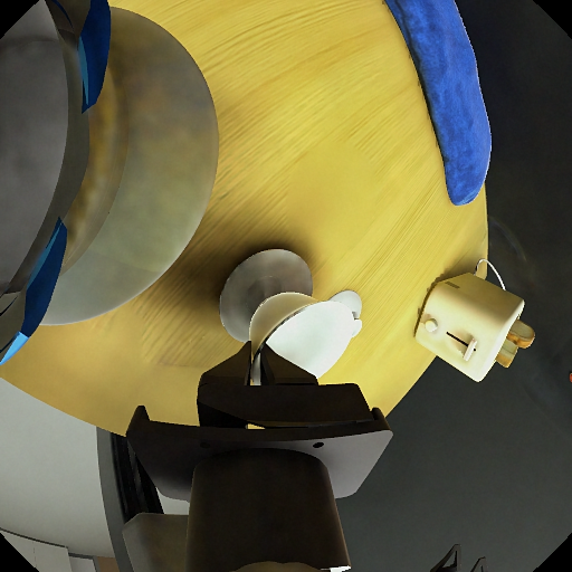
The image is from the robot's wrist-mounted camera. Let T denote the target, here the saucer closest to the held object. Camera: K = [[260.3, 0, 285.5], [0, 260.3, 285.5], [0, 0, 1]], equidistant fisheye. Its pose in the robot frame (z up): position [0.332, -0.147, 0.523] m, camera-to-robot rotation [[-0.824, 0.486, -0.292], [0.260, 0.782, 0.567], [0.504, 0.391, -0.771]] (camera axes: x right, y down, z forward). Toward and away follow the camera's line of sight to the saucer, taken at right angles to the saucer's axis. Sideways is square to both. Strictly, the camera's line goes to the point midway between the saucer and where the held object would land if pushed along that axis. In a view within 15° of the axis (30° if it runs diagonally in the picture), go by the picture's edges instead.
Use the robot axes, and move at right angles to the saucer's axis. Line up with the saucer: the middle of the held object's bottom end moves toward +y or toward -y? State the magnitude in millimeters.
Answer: -y, 5 mm
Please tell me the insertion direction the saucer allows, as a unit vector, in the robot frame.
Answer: [0.00, 0.00, -1.00]
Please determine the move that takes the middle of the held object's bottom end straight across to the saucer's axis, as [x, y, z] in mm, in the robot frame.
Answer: [-4.5, -4.9, 0.0]
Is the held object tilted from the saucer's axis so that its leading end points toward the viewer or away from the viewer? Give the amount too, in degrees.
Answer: Toward, 5°
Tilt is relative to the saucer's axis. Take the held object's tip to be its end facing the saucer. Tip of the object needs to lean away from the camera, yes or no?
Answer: Yes
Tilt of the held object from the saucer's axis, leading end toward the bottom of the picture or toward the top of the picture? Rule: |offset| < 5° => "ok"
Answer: ok
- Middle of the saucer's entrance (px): (270, 300)
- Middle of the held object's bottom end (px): (273, 312)
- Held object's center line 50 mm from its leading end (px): (305, 351)
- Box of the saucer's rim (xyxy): [223, 253, 310, 341]
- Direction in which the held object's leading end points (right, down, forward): [-0.50, -0.48, 0.72]
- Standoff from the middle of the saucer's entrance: 11 mm
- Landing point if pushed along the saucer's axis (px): (267, 307)
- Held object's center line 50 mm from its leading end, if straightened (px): (306, 345)
